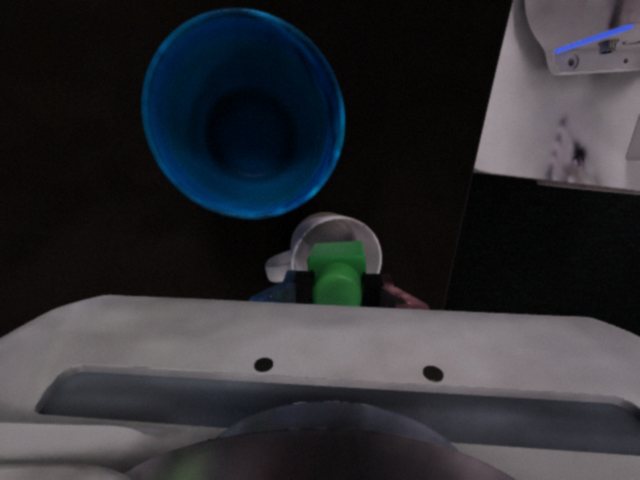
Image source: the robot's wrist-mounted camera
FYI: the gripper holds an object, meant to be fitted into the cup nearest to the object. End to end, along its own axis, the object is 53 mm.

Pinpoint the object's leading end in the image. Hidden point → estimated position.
(339, 265)
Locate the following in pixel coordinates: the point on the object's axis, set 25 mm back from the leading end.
(338, 278)
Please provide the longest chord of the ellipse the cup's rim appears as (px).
88
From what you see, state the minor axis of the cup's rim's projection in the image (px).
81
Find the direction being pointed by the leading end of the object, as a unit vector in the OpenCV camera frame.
[0.09, -0.23, 0.97]
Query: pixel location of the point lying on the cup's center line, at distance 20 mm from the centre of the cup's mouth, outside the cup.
(345, 273)
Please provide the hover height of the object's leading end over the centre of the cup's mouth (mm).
5.2
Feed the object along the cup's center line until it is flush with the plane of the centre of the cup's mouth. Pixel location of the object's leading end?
(337, 262)
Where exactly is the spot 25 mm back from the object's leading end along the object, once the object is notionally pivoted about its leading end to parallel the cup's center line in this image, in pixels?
(350, 278)
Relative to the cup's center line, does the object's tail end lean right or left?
left
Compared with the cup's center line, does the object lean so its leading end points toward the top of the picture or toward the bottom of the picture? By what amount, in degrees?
1.4° down
